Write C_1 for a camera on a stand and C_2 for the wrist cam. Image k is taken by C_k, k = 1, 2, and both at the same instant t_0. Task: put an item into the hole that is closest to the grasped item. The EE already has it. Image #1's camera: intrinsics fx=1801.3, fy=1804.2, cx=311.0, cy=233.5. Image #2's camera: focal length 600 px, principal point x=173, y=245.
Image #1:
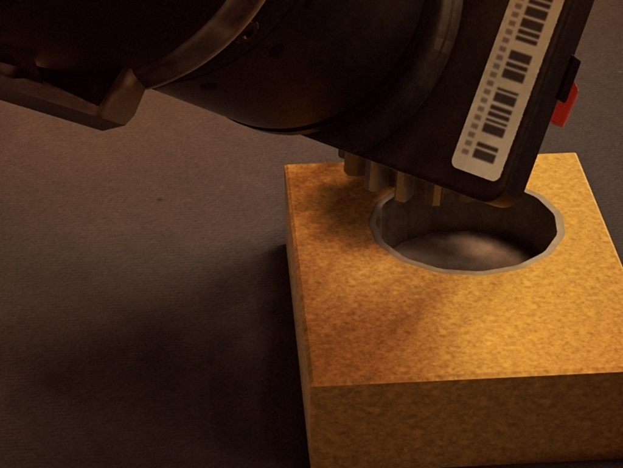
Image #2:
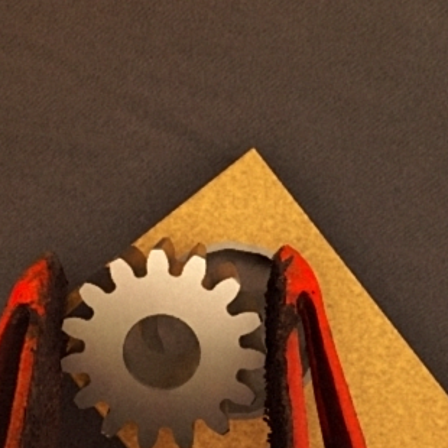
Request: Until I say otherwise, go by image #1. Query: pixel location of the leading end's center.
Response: x=425, y=160
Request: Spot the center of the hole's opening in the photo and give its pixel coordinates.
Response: x=466, y=223
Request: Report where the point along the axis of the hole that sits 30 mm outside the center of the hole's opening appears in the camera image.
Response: x=470, y=111
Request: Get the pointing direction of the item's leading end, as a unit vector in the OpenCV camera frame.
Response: [-0.05, 0.84, 0.54]
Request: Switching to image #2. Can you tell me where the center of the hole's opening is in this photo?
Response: x=230, y=332
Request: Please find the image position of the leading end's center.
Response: x=169, y=324
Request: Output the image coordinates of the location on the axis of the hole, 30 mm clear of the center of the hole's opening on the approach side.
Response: x=226, y=366
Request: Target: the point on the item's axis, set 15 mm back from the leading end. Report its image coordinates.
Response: x=165, y=339
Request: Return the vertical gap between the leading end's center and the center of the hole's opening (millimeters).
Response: 10.9
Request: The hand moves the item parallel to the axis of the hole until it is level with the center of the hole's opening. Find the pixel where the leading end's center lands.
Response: x=175, y=314
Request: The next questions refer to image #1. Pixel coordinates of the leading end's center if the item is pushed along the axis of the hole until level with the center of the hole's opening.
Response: x=424, y=199
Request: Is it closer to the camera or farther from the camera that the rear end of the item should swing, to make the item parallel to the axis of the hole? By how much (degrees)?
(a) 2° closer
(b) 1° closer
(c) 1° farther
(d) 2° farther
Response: d
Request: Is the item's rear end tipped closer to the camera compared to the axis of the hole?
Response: Yes
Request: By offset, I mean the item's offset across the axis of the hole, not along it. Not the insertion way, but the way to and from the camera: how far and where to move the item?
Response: 10.9 mm closer to the camera
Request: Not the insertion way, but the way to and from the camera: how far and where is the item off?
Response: 10.9 mm too far from the camera
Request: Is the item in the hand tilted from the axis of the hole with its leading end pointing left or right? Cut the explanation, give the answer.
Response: Left
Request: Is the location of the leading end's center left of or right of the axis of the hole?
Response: Left
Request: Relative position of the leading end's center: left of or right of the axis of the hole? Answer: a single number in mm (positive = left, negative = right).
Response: 10.5
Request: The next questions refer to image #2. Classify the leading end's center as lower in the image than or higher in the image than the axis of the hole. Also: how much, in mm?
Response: 4.2 mm higher
